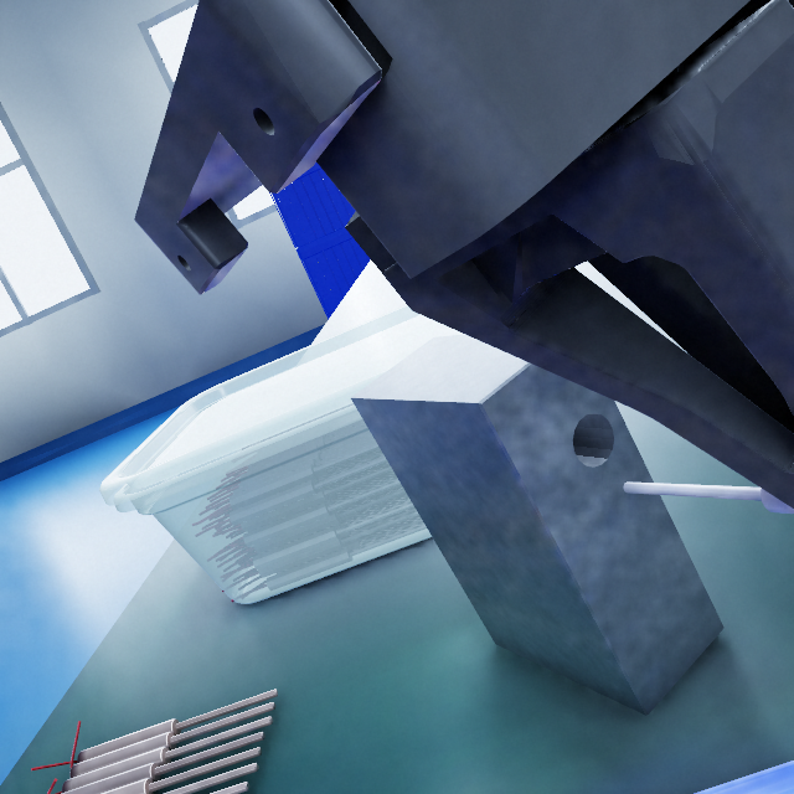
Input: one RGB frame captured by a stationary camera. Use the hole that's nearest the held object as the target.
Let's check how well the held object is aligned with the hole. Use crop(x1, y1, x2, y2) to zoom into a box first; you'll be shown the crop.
crop(550, 340, 770, 560)
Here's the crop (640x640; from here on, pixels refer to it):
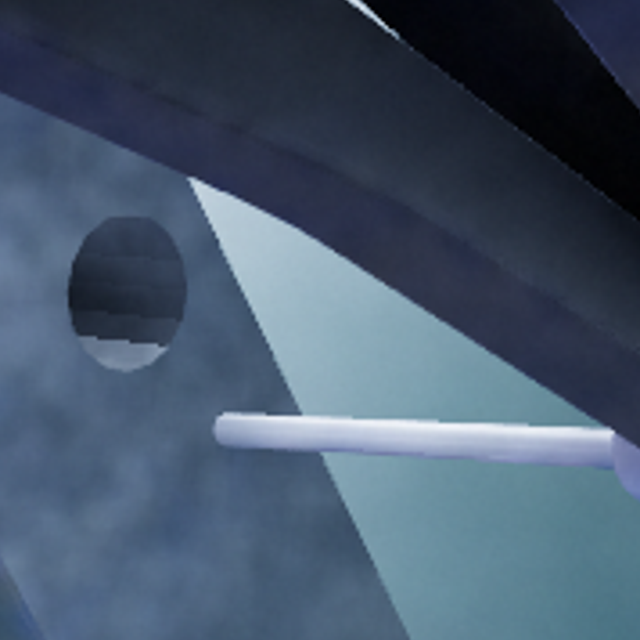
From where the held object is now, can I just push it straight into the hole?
No. Tilt the held object's rear end 4° toward the bottom of the picture and 4° to the far side, pivoting on its leading end. Shift the held object 9.2 mm toward the top of the picture and 2.6 mm to the near side. Then guide it straight in.
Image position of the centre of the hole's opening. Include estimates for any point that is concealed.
(128, 292)
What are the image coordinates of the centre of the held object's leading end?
(222, 429)
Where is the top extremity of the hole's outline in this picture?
(136, 213)
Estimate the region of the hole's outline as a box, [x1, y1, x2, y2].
[67, 212, 187, 371]
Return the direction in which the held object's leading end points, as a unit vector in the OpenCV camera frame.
[-0.43, 0.06, 0.90]
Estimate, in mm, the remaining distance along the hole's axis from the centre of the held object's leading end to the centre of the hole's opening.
8.5 mm
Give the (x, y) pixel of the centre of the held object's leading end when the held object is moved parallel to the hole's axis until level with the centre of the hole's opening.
(140, 416)
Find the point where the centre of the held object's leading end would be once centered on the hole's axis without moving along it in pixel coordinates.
(210, 299)
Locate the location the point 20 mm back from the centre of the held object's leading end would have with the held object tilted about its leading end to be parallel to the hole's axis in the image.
(445, 464)
